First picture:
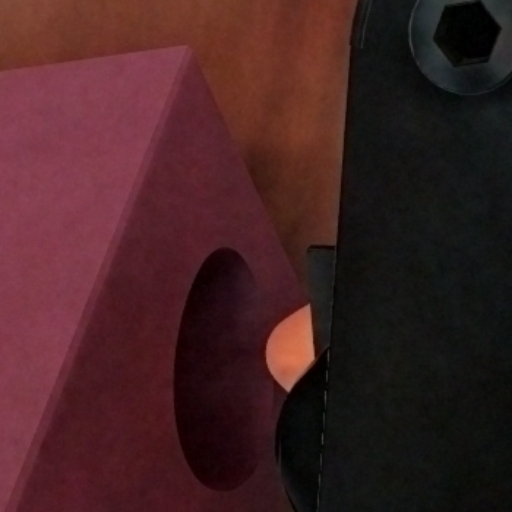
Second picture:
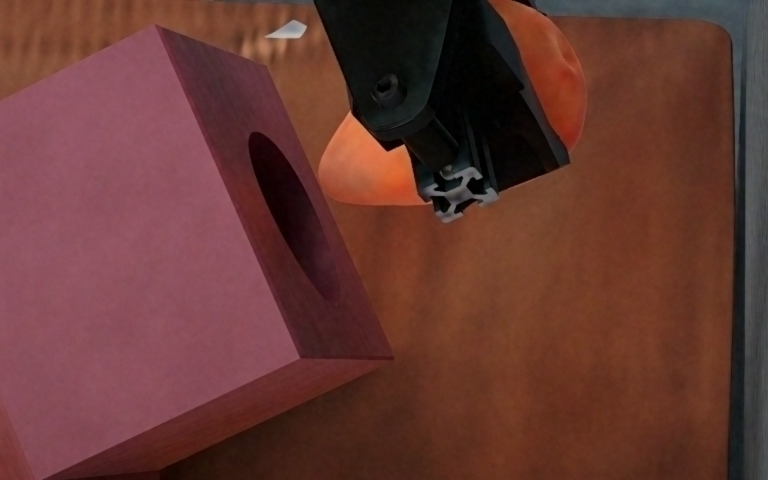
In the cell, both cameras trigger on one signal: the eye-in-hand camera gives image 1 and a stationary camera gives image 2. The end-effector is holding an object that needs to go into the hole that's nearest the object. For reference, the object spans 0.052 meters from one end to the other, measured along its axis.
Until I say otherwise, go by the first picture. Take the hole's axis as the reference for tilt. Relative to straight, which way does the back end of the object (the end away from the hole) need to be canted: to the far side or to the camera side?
Far side

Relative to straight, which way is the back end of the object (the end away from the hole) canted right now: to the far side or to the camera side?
Camera side

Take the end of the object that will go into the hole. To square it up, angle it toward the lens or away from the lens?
Toward the lens

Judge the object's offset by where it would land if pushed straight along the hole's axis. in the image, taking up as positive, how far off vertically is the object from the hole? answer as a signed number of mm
+2.9 mm

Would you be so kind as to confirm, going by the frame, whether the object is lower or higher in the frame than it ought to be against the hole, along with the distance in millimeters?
Higher, 2.9 mm

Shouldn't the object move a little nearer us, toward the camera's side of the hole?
No

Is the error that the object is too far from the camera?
No

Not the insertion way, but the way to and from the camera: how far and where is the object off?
1.7 mm too close to the camera

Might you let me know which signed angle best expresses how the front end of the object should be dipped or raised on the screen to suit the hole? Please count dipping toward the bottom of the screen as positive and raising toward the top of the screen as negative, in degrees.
+5°
